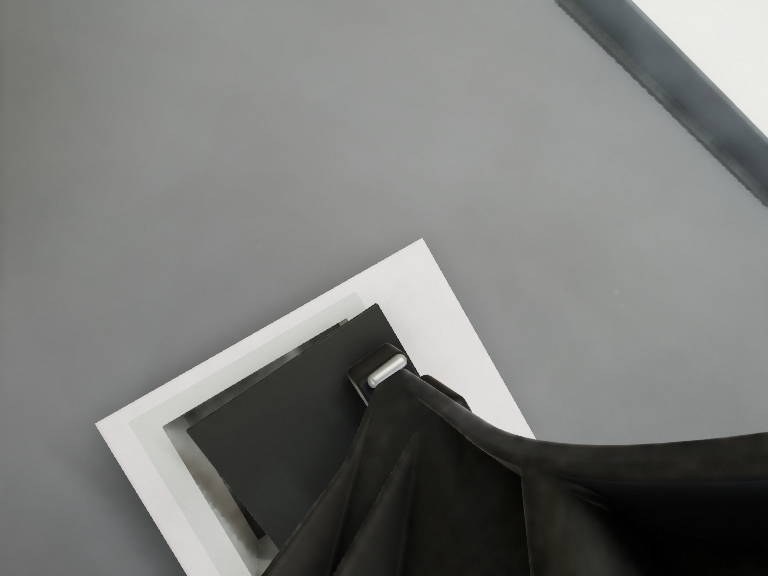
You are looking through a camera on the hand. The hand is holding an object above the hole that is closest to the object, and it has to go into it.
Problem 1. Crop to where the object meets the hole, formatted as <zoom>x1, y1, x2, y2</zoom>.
<zoom>90, 106, 560, 576</zoom>
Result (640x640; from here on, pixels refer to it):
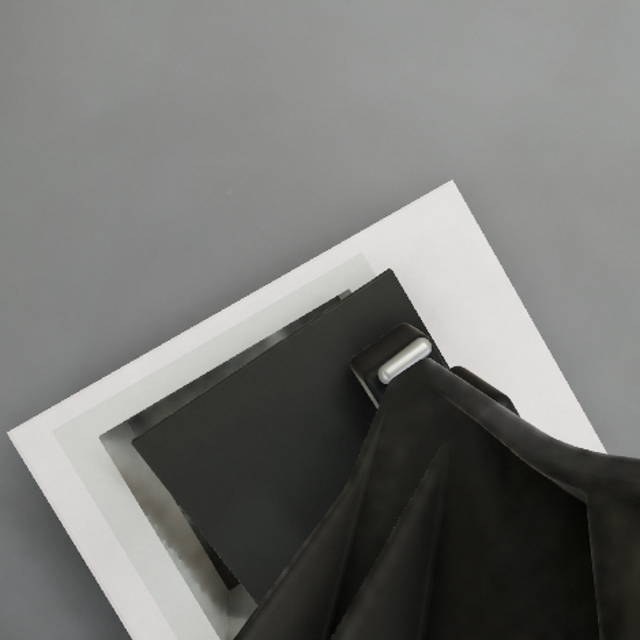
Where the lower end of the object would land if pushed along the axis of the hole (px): (325, 433)
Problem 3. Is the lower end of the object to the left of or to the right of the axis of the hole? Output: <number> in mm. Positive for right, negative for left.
+9.6
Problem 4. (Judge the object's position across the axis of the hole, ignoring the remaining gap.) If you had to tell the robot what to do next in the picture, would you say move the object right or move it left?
I'd say move it left.
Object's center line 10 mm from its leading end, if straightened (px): (336, 454)
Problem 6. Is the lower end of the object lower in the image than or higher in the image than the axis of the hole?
Higher
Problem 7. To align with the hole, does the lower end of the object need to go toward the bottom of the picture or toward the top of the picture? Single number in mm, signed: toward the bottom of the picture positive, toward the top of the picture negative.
+6.3
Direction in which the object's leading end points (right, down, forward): [-0.33, -0.10, 0.94]
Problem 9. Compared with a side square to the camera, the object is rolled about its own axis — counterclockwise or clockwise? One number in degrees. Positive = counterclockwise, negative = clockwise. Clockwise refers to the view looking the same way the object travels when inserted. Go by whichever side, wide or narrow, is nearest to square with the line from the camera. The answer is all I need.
+3.5
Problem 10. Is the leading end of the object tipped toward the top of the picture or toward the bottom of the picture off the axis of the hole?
Up
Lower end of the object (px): (331, 444)
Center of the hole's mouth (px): (289, 459)
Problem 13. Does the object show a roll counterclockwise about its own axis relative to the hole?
Yes
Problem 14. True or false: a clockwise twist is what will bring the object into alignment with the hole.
True
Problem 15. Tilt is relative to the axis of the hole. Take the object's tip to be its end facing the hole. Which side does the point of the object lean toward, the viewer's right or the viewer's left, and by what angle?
The viewer's left, 6.6°
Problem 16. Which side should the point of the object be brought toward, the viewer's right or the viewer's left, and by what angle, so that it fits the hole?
The viewer's right, 6.6°
